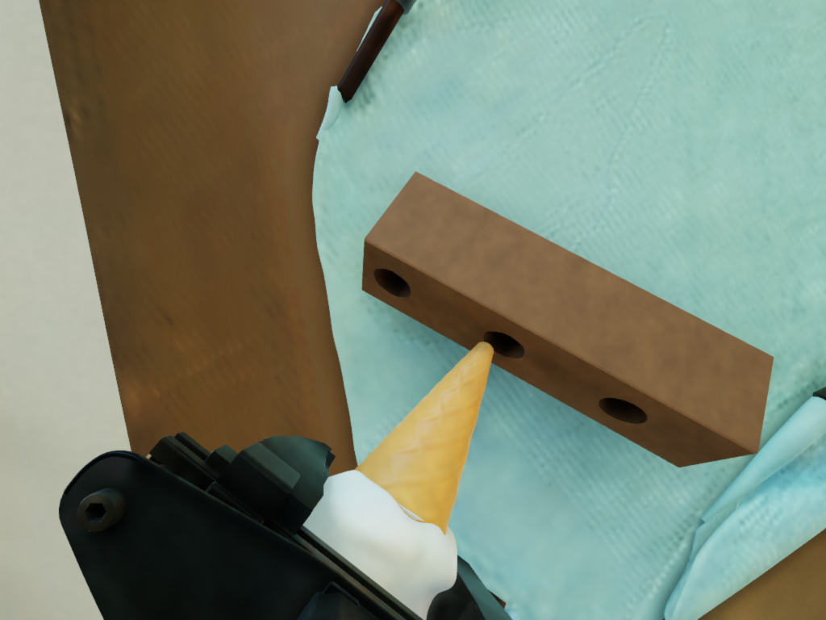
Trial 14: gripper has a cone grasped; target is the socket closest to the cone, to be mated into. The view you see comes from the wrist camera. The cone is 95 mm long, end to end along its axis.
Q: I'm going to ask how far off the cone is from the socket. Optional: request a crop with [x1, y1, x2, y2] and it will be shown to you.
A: [400, 260, 610, 470]
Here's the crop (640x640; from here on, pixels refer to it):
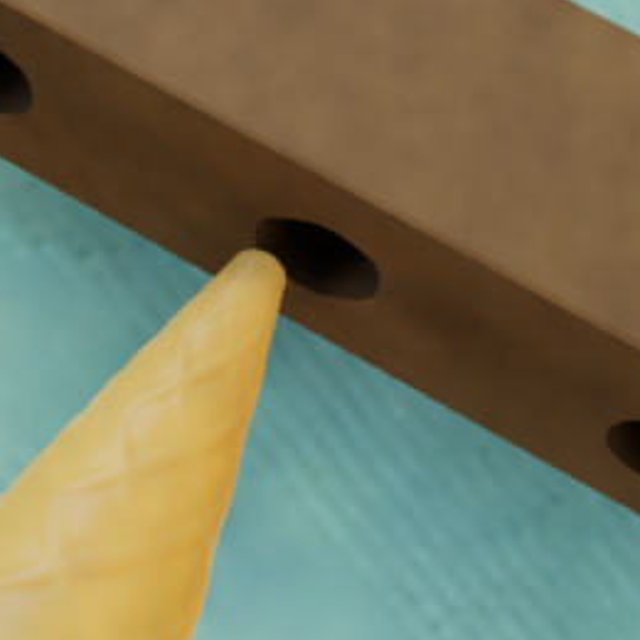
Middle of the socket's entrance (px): x=315, y=259
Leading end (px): x=267, y=256
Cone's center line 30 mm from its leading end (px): x=123, y=511
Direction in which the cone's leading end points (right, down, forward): [0.52, -0.78, 0.36]
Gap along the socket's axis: 3.5 mm
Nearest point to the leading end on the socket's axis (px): x=302, y=286
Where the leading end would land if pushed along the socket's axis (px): x=281, y=229
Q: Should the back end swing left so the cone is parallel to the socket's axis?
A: No
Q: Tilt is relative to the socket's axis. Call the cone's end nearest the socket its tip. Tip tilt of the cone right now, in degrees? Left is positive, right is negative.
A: -2.2°
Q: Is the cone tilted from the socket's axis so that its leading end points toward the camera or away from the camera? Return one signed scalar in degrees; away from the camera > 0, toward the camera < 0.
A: -4.1
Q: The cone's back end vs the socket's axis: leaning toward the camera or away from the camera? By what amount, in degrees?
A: Away, 4.1 degrees
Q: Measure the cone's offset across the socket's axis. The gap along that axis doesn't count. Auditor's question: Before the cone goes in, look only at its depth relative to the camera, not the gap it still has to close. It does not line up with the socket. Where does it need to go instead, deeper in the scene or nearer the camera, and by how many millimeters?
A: Deeper in the scene, 2.7 mm
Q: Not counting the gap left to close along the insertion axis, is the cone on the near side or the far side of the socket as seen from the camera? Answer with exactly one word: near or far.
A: near
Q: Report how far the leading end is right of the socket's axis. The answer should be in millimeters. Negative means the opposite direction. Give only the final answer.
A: -4.5
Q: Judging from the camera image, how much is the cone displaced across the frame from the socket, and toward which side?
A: 4.5 mm toward the left
